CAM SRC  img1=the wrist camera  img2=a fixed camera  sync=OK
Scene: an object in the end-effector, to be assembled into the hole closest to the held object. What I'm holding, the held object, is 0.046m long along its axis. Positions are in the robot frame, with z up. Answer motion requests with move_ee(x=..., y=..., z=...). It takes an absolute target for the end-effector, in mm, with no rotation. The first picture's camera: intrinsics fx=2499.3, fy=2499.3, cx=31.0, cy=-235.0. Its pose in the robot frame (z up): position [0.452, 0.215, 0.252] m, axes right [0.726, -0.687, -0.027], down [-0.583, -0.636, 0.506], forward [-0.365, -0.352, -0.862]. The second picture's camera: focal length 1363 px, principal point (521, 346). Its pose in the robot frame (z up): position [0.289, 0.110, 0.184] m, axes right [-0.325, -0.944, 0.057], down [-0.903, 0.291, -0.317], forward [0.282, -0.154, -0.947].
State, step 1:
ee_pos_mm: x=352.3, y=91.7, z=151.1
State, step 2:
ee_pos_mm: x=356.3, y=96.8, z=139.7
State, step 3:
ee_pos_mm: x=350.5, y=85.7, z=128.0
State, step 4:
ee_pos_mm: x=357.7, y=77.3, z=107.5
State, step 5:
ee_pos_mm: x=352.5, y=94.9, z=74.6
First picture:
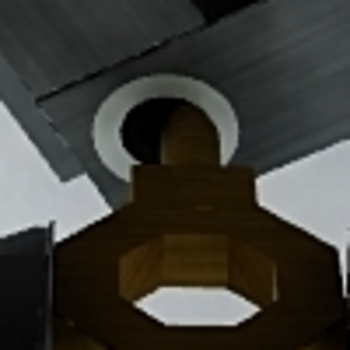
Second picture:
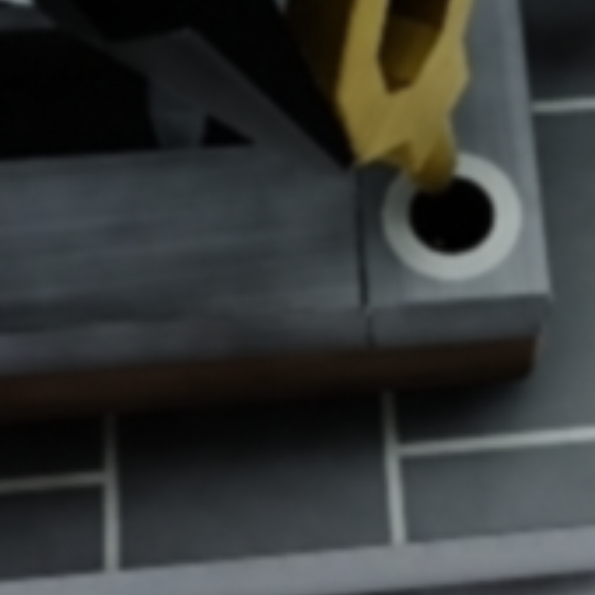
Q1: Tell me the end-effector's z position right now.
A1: 74.6 mm
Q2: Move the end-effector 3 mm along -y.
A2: move_ee(x=352.5, y=91.9, z=74.6)
